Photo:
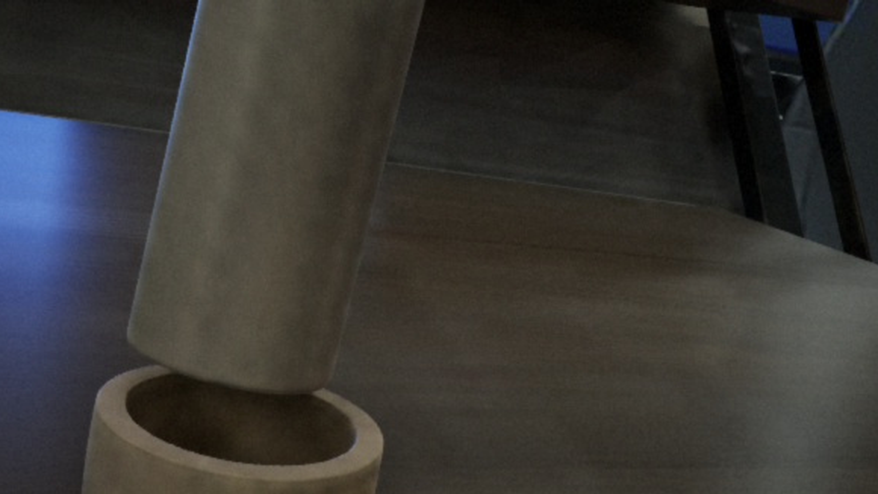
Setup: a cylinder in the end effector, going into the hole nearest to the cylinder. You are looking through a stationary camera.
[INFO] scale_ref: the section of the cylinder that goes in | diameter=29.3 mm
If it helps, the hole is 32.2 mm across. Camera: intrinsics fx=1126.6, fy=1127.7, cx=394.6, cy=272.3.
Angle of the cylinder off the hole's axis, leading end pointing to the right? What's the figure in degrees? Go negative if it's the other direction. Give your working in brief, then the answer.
Leading end at (229, 359)
30 mm back along its center line: (278, 152)
If it were straight, that would be at (267, 151)
The difference has a component of 11.7 px to the right
At about 7.38 px/mm, that's 11.7 / 7.38 = 1.6 mm
Its top leans asin(1.6 / 30) = 3° that way, so its leading end points to the left
Answer: -3
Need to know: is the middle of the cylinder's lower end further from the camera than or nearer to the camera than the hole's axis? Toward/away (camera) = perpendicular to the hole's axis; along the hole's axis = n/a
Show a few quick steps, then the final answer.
Leading end at (229, 359), hole at (243, 414)
Gap along the axis ≈ 6.6 mm
Pushed straight in, it lands at (221, 402)
Its miss has a component of 7.8 px further from the camera
Scale that way ≈ 2.57 px/mm
Offset = 7.8 / 2.57 = 3.0 mm
Answer: further
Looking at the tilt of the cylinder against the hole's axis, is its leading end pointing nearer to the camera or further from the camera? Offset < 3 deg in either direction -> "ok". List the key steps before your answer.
Leading end at (229, 359)
30 mm back along its center line: (278, 152)
If it were straight, that would be at (267, 151)
The difference has a component of 2.0 px further from the camera
At about 1.04 px/mm, that's 2.0 / 1.04 = 1.9 mm
Its top leans asin(1.9 / 30) = 4° that way, so its leading end points nearer to the camera
Answer: nearer
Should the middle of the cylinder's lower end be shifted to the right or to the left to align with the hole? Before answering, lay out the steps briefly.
Leading end at (229, 359), hole at (243, 414)
Gap along the axis ≈ 6.6 mm
Pushed straight in, it lands at (221, 402)
Its miss has a component of 23.4 px to the left
Scale that way ≈ 7.11 px/mm
Offset = 23.4 / 7.11 = 3.3 mm
Answer: right
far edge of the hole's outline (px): (249, 375)
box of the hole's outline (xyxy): [126, 371, 356, 464]
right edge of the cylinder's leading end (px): (330, 381)
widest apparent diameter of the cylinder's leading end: 209 px
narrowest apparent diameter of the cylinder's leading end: 54 px
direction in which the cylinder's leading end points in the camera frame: [-0.25, 0.96, 0.15]
